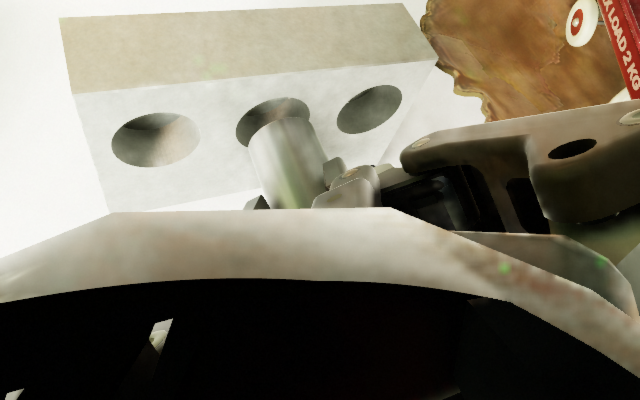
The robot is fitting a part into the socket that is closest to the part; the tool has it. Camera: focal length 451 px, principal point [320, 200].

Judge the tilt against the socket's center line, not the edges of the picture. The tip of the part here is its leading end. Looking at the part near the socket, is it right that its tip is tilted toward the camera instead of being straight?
Yes

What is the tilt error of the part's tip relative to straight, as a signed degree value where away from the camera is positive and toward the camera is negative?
-2°

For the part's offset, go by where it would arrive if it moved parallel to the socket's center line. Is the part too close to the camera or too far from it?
Too far

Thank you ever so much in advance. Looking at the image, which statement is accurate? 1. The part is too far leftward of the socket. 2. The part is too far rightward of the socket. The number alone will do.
2

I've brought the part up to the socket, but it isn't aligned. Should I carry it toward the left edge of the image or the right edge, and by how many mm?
The left edge, 1 mm
